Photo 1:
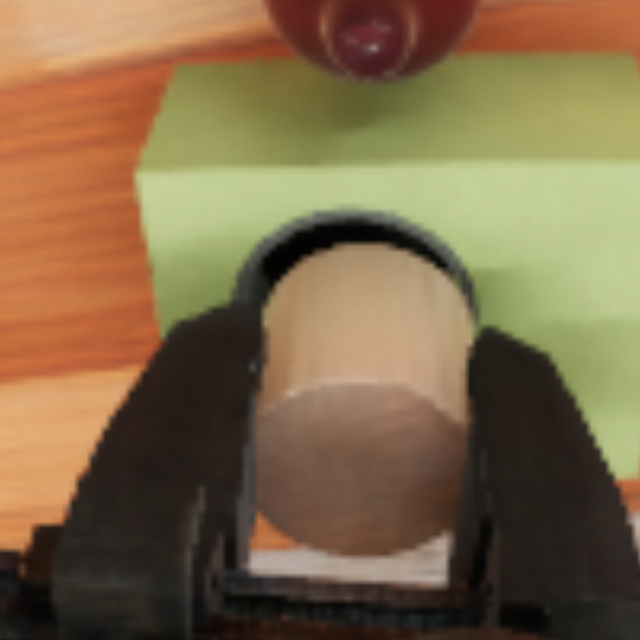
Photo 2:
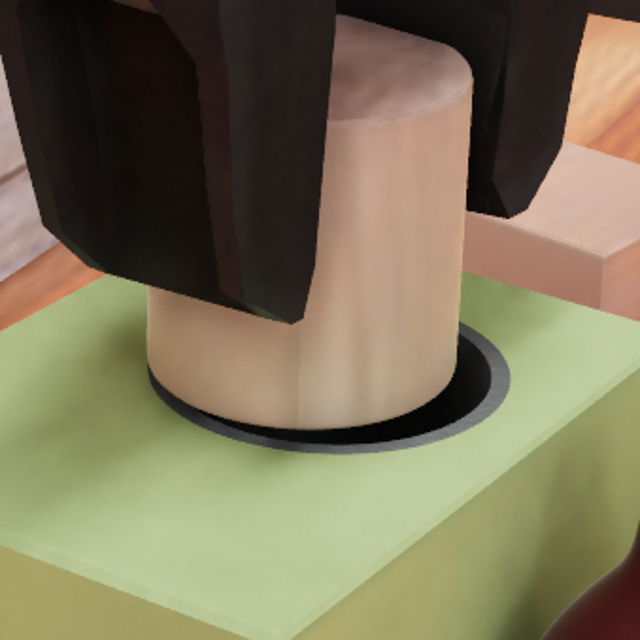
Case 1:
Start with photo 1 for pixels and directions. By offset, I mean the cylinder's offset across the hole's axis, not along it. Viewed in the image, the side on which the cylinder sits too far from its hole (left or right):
Right
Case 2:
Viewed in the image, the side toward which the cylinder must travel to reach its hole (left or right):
Left
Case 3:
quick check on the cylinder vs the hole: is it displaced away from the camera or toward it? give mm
away from the camera, 1.9 mm
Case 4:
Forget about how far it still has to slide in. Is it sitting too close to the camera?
No
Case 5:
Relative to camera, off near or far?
Far
